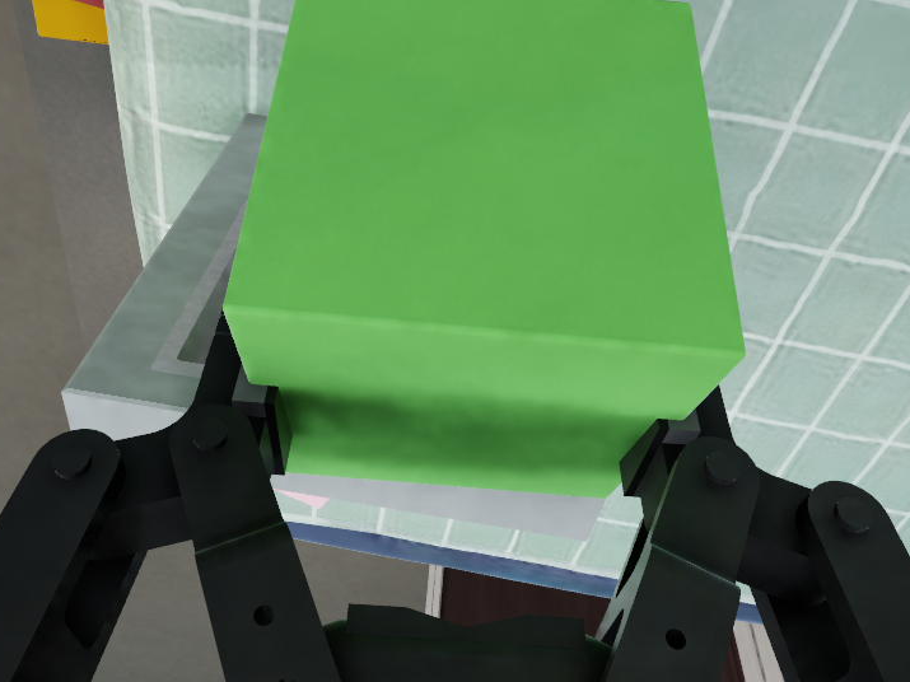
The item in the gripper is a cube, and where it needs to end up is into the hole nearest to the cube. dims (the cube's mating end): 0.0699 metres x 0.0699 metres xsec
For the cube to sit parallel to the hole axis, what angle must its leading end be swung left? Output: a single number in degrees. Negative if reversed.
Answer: 2
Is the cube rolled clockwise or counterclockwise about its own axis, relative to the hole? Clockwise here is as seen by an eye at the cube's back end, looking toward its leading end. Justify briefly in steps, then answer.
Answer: Across its leading end, its midline runs from [304, 327] to [602, 354]
Matched to the hole, that would run from [306, 318] to [601, 364]
So it's rolled about 4° counterclockwise
So: counterclockwise
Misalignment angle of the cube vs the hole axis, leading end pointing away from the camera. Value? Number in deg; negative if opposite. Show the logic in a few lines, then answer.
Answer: If it were straight, the cube would be seen about 49° from end-on
It's seen about 27° from end-on
Its back end leans 49 - 27 = 22° toward the camera, so its leading end points away from the camera
So: 22
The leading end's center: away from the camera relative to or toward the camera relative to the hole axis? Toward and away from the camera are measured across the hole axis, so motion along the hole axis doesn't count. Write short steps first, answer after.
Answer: Leading end at [453, 341], hole at [346, 295]
Gap along the axis ≈ 17.2 mm
Pushed straight in, it lands at [443, 392]
Its miss has a component of 82.9 px toward the camera
Scale that way ≈ 2.54 px/mm
Offset = 82.9 / 2.54 = 32.6 mm
So: toward
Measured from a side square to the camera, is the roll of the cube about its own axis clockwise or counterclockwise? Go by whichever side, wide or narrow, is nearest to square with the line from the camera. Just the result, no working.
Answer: counterclockwise
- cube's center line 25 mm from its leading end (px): [464, 287]
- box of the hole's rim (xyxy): [175, 207, 479, 408]
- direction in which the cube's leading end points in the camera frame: [-0.06, 0.47, 0.88]
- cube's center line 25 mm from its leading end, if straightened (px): [471, 254]
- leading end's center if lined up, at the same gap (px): [351, 244]
